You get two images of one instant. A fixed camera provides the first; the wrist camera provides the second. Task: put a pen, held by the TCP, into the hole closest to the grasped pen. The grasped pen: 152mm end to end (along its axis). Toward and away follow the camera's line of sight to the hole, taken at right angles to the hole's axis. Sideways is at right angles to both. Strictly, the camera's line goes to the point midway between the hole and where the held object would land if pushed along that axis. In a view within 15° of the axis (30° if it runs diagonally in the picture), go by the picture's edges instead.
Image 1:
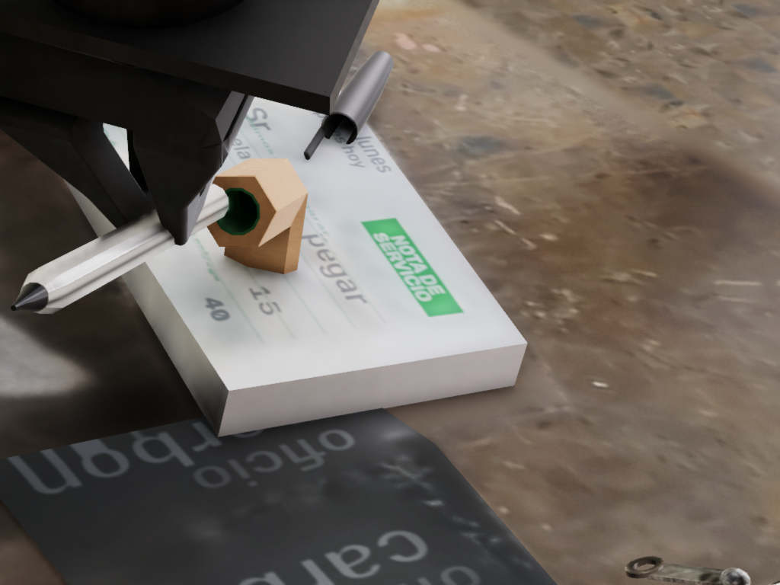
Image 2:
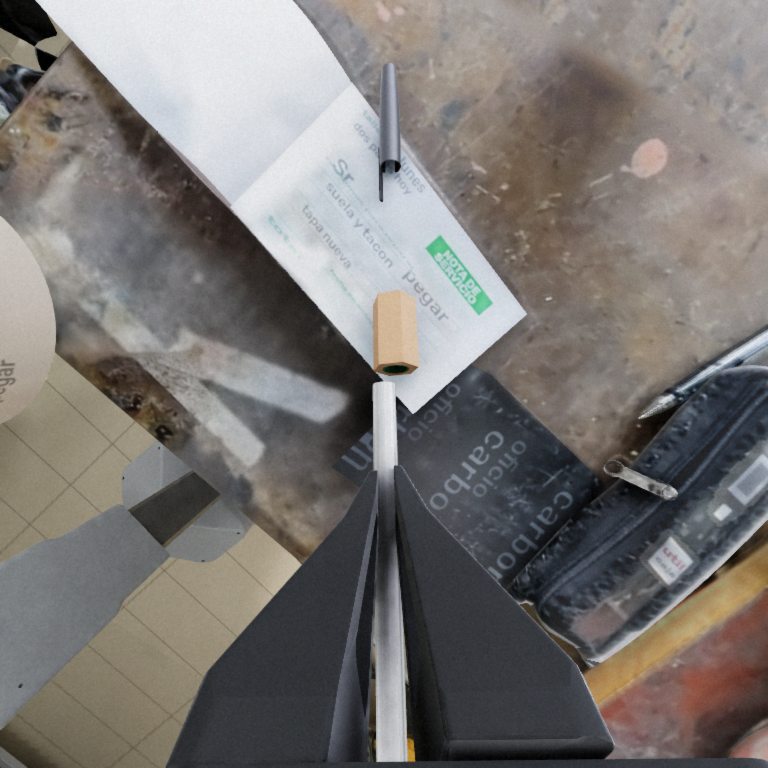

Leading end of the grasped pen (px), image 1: [210, 202]
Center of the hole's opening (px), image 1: [236, 211]
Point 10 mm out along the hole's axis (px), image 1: [226, 217]
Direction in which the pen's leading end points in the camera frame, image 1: [0.20, -0.17, 0.96]
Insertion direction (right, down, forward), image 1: [0.20, -0.18, 0.96]
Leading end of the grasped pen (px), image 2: [383, 384]
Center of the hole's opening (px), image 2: [395, 369]
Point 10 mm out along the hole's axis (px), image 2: [396, 390]
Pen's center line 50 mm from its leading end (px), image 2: [386, 504]
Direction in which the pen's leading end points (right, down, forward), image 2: [-0.02, -0.96, 0.27]
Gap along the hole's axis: 7.8 mm
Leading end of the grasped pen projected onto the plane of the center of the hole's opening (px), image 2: [383, 368]
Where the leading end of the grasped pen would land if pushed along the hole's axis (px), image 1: [218, 198]
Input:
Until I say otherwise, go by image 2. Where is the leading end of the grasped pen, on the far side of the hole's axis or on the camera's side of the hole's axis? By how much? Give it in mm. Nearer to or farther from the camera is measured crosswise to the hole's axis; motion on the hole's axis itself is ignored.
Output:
Camera's side, 2.2 mm
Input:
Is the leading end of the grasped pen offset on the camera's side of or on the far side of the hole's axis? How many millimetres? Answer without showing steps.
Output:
Camera's side, 2.2 mm
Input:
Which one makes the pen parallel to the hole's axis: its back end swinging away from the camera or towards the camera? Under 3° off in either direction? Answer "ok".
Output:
ok
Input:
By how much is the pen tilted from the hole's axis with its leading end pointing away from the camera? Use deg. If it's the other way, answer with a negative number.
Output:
0
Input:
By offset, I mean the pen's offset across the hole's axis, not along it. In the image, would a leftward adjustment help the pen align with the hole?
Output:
No
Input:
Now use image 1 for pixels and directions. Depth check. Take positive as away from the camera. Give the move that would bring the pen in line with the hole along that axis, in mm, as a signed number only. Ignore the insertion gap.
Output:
-2.7
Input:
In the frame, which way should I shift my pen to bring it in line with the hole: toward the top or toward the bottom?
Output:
bottom
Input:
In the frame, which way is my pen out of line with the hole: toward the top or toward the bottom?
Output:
top
